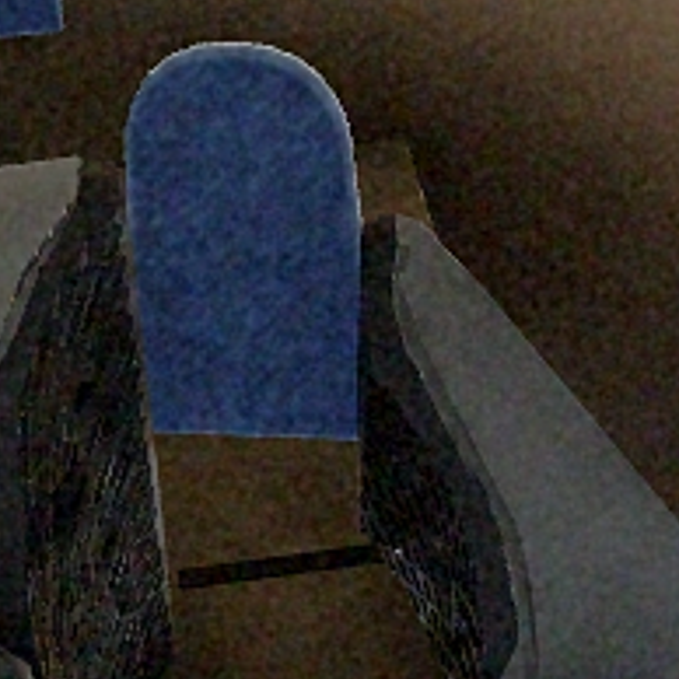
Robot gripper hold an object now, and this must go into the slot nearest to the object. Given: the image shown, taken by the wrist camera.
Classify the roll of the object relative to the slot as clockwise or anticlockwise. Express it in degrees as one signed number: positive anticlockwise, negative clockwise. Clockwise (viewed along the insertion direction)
-13

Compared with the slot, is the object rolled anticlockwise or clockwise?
Clockwise

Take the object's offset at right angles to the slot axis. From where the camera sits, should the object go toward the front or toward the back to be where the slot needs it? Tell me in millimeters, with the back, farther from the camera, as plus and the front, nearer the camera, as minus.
+2.3 mm

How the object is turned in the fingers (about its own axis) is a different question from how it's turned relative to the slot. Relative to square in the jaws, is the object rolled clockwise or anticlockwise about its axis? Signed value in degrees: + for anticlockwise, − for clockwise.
-11
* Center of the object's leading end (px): (260, 430)
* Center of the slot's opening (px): (289, 565)
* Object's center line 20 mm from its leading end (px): (244, 233)
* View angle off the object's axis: 50°
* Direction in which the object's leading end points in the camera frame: [0.04, 0.92, 0.40]
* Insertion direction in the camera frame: [0.05, 0.92, 0.40]
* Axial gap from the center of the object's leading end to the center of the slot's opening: 17.4 mm
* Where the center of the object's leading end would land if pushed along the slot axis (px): (273, 586)
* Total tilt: 0°
